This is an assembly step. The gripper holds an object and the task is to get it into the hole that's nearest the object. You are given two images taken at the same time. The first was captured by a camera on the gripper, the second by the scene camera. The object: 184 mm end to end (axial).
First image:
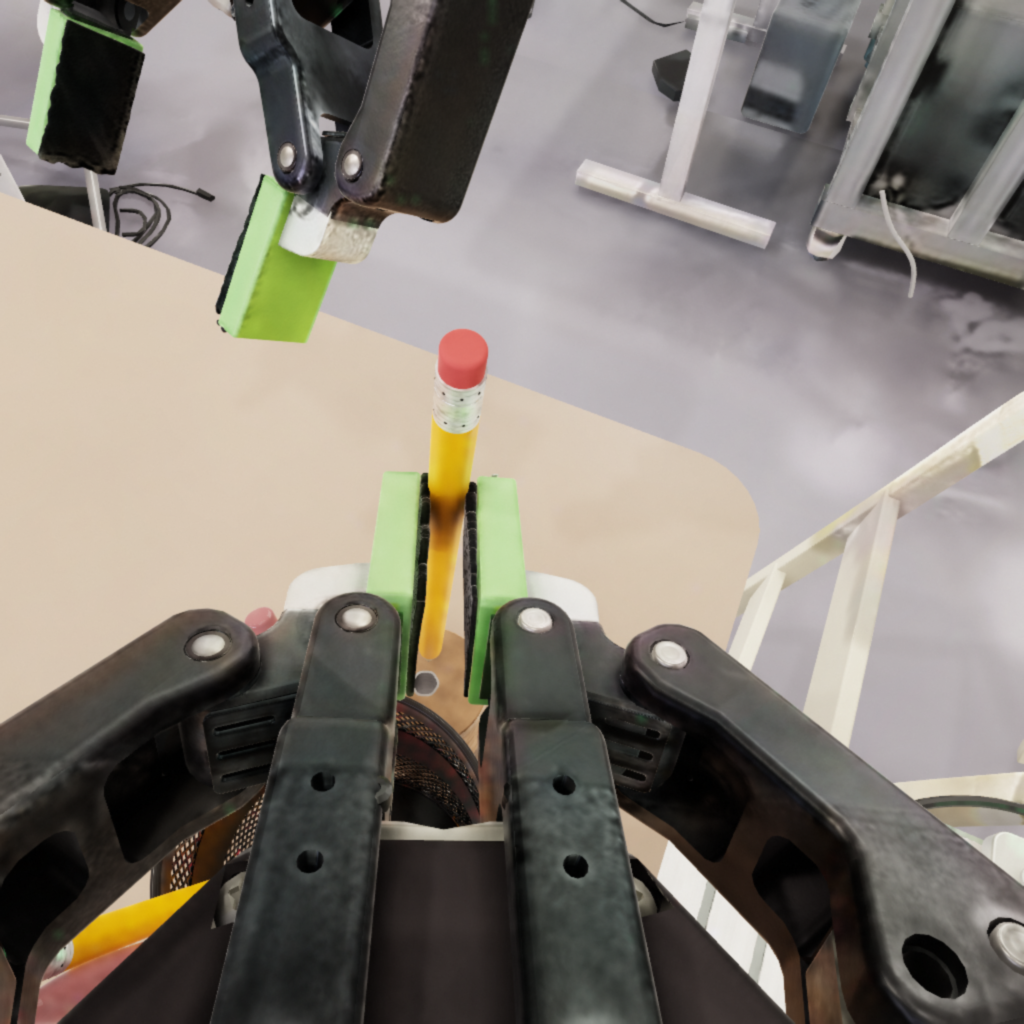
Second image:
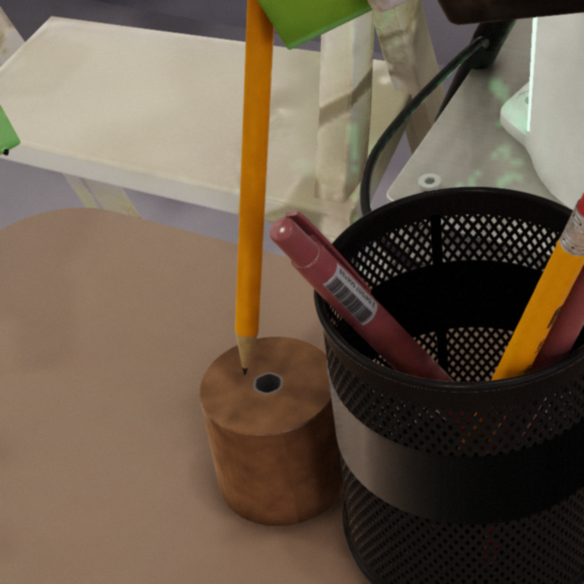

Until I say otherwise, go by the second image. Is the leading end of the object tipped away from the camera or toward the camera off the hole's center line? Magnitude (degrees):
toward, 1°
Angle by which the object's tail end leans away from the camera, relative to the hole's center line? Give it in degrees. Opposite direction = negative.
1
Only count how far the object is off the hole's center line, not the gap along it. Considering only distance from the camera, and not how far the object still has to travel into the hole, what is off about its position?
It is too far from the camera
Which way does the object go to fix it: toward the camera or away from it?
Toward the camera, 2 mm.
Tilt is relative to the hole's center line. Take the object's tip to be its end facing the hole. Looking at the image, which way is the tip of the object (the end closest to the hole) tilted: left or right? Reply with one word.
left
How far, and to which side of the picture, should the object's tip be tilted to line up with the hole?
10° to the right
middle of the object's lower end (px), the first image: (428, 660)
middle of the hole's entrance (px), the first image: (425, 683)
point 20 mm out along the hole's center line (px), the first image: (423, 661)
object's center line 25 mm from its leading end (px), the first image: (430, 643)
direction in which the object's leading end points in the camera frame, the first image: [-0.12, 0.40, 0.91]
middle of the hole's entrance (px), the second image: (268, 383)
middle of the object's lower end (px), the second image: (244, 374)
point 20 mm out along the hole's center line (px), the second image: (260, 335)
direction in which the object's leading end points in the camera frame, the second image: [-0.05, 0.78, 0.62]
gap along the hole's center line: 3 mm
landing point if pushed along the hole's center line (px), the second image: (246, 381)
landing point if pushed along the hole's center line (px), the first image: (428, 664)
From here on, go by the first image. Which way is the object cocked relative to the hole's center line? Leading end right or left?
left
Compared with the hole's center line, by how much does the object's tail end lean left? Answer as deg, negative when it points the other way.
-2
